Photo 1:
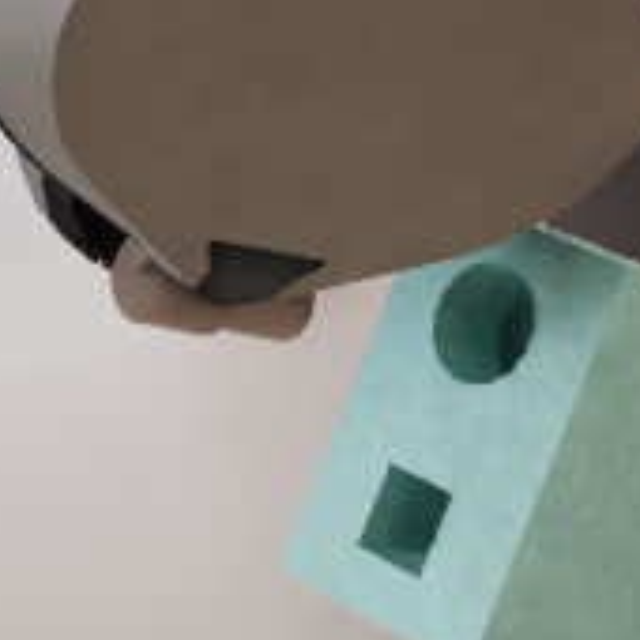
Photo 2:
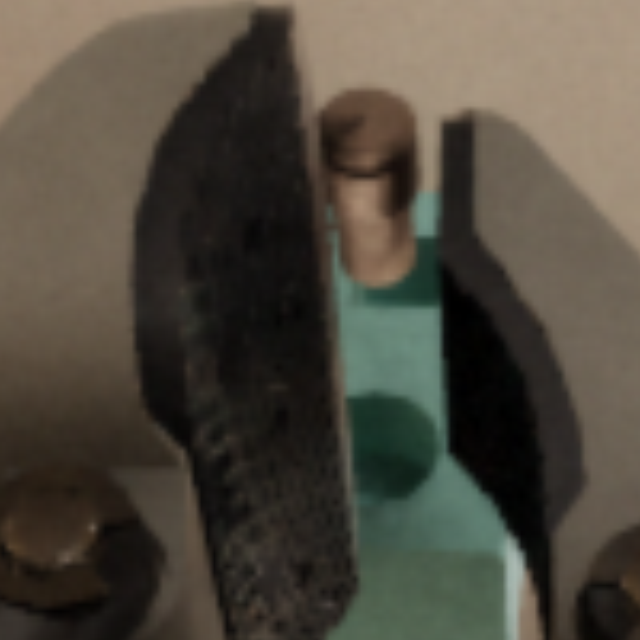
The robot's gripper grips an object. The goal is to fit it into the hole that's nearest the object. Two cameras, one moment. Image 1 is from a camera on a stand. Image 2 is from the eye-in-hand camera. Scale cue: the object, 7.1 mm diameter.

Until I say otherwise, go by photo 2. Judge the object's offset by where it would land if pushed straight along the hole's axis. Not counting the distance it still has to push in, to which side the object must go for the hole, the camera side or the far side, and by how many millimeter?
To the camera side, 2.7 mm.

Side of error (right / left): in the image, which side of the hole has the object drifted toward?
Right

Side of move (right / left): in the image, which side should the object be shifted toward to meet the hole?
Left
